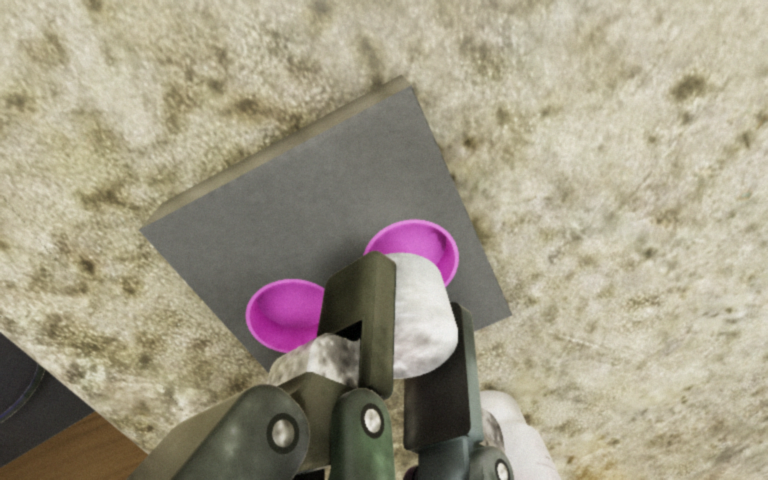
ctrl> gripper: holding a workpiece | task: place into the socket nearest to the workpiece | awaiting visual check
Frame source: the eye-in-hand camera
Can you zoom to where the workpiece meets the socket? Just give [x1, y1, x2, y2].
[290, 130, 550, 390]
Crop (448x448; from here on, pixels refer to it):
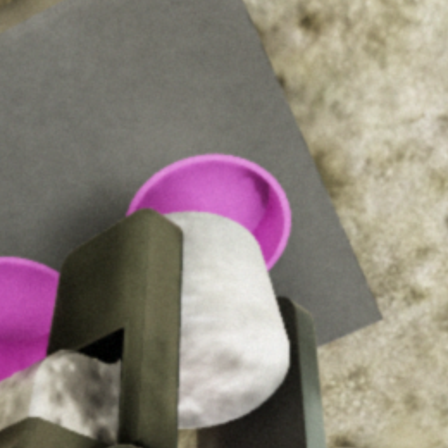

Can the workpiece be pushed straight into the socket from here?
Not yet. Tilt the workpiece's rear end 11° closer to the camera, pivoting on its leading end. Shift the workpiece 6.8 mm right and 5.5 mm farther from the camera. Then push it straight in.

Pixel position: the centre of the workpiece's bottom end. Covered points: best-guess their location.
(180, 274)

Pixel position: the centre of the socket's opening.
(208, 230)

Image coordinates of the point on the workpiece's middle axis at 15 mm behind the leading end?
(193, 343)

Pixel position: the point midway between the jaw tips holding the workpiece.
(189, 283)

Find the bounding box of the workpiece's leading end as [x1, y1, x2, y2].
[97, 211, 262, 328]

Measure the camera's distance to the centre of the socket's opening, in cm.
14.9 cm

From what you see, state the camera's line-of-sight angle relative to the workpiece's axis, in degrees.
46

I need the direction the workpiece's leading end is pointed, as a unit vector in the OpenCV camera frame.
[-0.11, -0.63, 0.77]

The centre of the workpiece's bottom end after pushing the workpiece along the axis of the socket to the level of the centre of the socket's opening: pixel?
(168, 215)
